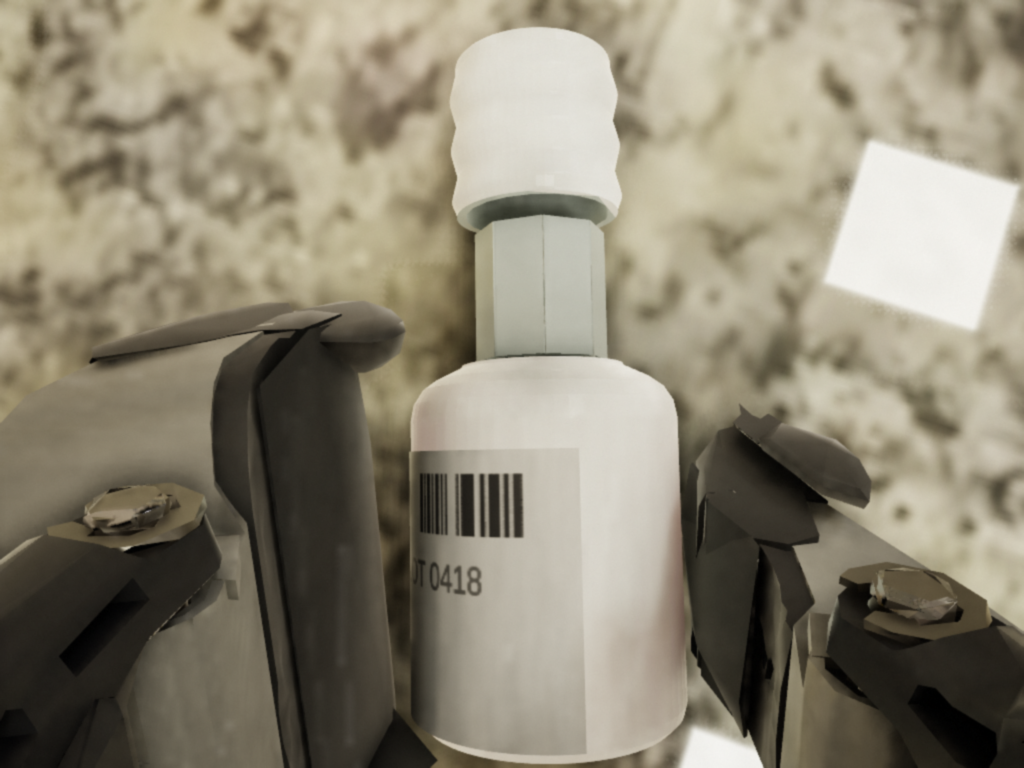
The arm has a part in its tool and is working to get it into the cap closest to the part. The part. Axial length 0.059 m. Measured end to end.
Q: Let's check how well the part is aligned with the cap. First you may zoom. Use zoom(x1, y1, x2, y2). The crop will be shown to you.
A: zoom(230, 148, 850, 768)
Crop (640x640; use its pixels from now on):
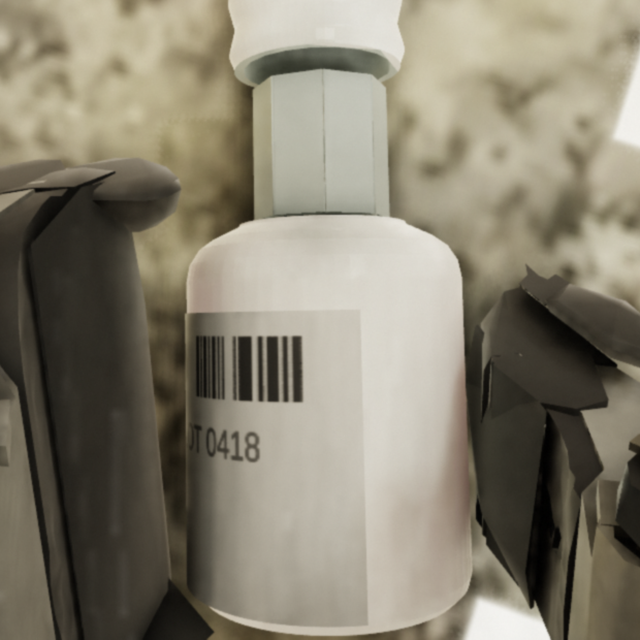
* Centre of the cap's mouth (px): (317, 70)
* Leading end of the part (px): (319, 89)
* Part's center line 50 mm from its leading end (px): (328, 509)
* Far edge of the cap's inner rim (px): (317, 91)
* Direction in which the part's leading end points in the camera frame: [-0.02, -1.00, 0.09]
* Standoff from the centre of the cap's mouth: 1.7 mm
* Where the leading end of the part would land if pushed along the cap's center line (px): (318, 75)
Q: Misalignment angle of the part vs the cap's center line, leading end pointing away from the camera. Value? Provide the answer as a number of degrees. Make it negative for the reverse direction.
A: 0
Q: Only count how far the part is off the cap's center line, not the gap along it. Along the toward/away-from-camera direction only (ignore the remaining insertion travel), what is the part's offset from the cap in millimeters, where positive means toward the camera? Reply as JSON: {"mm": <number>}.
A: {"mm": -1.8}
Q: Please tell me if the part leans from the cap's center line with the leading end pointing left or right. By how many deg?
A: Right, 1 deg
